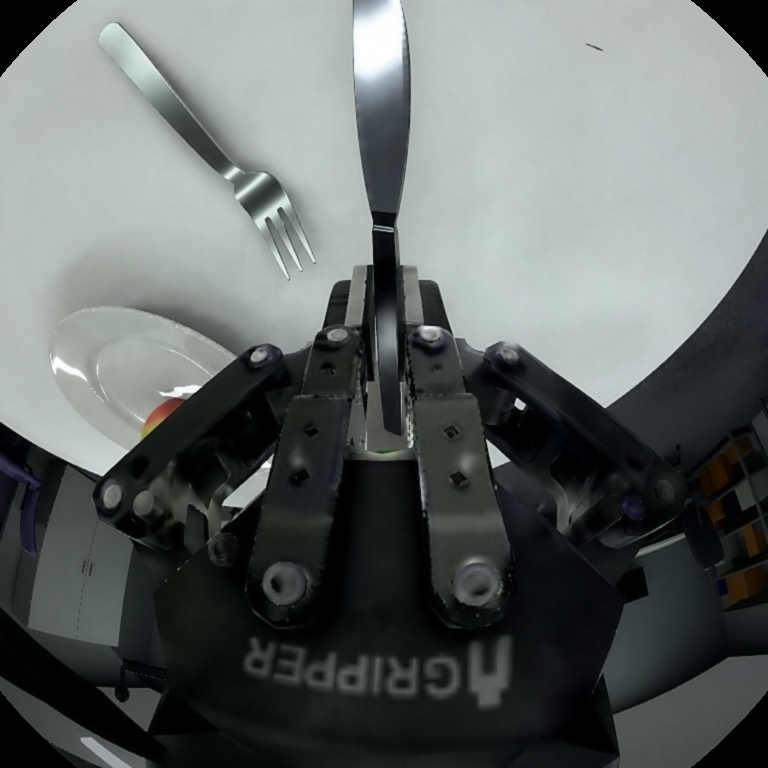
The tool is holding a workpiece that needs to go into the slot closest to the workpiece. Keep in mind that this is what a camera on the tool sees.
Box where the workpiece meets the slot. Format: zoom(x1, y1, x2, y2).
zoom(340, 380, 440, 480)
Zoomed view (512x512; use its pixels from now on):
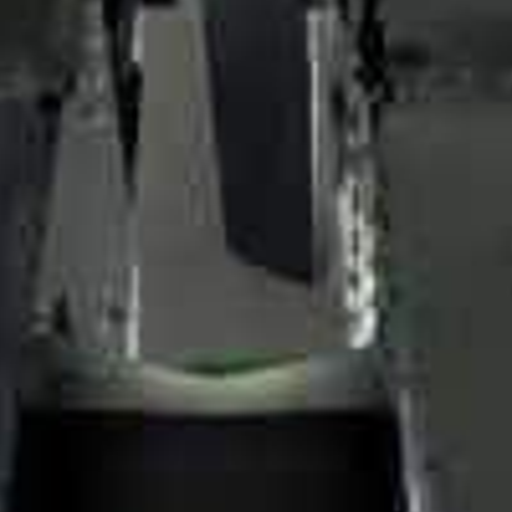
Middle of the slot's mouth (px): (245, 382)
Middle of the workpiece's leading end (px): (277, 263)
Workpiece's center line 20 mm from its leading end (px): (274, 141)
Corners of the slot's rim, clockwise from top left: (192, 365), (298, 362), (300, 399), (192, 402)
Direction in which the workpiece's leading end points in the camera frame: [0.04, 0.69, 0.72]
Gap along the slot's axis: 28 mm
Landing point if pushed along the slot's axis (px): (277, 383)
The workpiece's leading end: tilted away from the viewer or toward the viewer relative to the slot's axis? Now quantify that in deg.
4.7 degrees toward
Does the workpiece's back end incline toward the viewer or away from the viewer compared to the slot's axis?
Away
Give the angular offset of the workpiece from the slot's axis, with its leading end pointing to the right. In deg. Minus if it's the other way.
0.9
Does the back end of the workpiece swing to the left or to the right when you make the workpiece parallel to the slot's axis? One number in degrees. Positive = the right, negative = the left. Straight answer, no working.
0.9
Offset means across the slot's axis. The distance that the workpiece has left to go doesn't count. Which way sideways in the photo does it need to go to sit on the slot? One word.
left
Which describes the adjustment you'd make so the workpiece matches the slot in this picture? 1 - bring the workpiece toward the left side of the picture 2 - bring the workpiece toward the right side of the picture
1
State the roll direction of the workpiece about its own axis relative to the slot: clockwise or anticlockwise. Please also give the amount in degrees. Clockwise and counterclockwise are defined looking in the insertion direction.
29.3 degrees clockwise
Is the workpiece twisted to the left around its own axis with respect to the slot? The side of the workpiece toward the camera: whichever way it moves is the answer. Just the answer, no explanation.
Yes
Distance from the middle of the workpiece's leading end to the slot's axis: 4 mm
